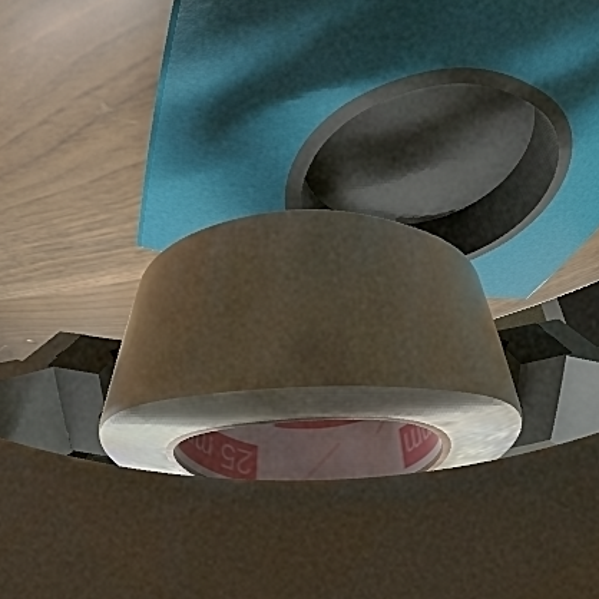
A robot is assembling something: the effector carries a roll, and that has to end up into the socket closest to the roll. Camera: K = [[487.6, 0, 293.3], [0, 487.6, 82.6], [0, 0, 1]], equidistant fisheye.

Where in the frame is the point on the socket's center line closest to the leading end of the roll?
[470, 328]
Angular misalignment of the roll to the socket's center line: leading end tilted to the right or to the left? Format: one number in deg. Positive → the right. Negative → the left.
-1
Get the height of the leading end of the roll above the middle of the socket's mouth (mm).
38.8 mm
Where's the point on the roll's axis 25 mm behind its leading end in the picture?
[312, 451]
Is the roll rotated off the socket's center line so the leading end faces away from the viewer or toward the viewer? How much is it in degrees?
away, 7°
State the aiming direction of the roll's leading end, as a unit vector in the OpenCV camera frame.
[0.00, -0.46, 0.89]
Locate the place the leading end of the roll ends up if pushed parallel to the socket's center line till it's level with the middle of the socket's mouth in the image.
[304, 189]
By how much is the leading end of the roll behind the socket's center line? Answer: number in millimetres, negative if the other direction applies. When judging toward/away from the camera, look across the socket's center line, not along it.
-10.2
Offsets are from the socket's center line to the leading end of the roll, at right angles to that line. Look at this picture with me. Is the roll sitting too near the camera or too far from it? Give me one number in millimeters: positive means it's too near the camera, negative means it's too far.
+10.2 mm
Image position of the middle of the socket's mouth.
[434, 194]
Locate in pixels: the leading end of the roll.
[309, 333]
